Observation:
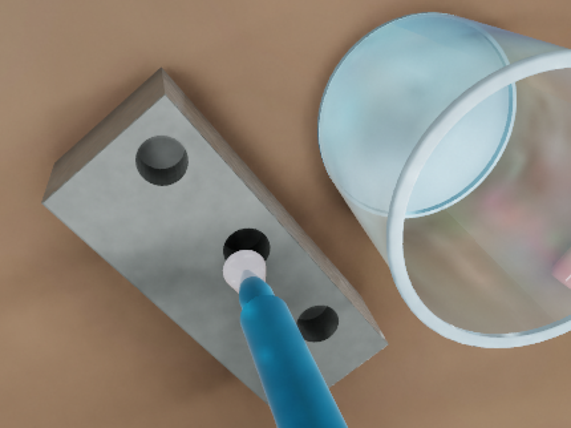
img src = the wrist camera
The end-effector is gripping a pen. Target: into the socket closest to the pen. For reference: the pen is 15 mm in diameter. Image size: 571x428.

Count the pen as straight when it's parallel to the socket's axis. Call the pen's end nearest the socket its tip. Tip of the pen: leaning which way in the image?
Left
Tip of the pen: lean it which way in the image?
Right
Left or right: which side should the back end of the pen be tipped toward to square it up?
Left
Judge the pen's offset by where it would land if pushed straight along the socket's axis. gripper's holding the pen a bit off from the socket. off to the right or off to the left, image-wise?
to the left
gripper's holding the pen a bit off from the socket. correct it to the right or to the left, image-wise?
to the right
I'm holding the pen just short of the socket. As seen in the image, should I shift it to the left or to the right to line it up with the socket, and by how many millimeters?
To the right, 2.9 mm
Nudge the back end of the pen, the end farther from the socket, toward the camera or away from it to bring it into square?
Away from it
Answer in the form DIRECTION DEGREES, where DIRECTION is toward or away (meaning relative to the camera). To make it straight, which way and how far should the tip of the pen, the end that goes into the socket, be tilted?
toward 2
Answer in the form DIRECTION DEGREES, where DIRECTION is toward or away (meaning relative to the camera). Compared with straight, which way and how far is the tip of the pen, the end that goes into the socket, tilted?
away 2
